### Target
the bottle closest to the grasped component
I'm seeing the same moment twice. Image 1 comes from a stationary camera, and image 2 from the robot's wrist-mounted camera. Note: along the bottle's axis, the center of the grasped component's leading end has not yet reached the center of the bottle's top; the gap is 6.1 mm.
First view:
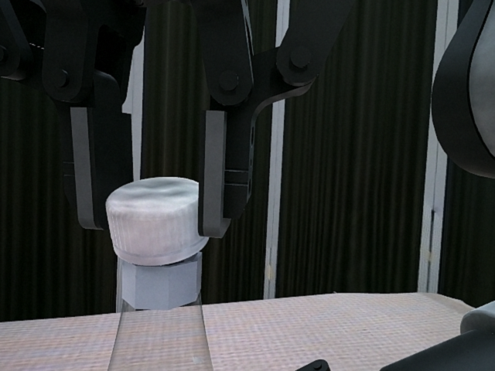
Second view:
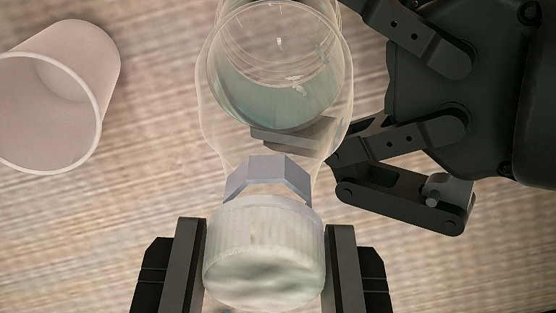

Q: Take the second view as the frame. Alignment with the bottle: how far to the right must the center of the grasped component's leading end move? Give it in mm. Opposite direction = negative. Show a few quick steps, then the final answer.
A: Leading end at (265, 229), bottle at (268, 216)
Gap along the axis ≈ 6.1 mm
Pushed straight on, it lands at (266, 216)
Its miss has a component of 2.0 px to the left
Scale that way ≈ 3.6 px/mm
Offset = 2.0 / 3.6 = 0.6 mm
=> 0.6
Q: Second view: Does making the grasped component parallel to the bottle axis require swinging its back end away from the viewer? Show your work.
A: If it were straight, the grasped component would be seen about 36° from end-on
It's seen about 55° from end-on
Its back end leans 55 - 36 = 19° away from the viewer, so its leading end points toward the viewer
=> No
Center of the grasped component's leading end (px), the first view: (163, 237)
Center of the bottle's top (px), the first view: (164, 255)
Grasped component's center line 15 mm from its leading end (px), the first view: (159, 197)
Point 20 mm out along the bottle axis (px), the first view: (166, 197)
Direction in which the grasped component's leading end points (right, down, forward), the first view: [-0.02, 0.93, 0.37]
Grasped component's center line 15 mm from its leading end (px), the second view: (263, 278)
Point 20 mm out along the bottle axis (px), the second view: (266, 262)
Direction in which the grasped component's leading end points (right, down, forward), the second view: [0.02, -0.75, 0.66]
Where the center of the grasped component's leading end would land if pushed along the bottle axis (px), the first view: (162, 255)
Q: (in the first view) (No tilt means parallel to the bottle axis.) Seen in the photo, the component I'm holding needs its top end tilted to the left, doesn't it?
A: No
